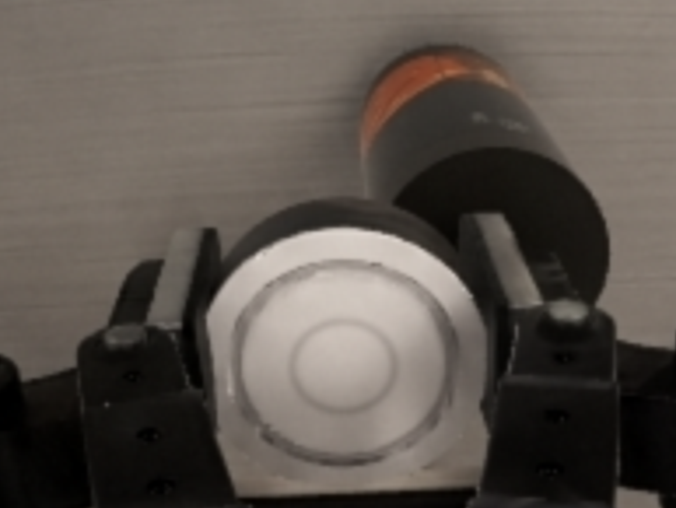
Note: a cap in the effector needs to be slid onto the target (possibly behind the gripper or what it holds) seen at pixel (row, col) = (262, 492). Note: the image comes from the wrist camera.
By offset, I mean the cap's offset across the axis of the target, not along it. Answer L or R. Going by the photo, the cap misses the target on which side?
L
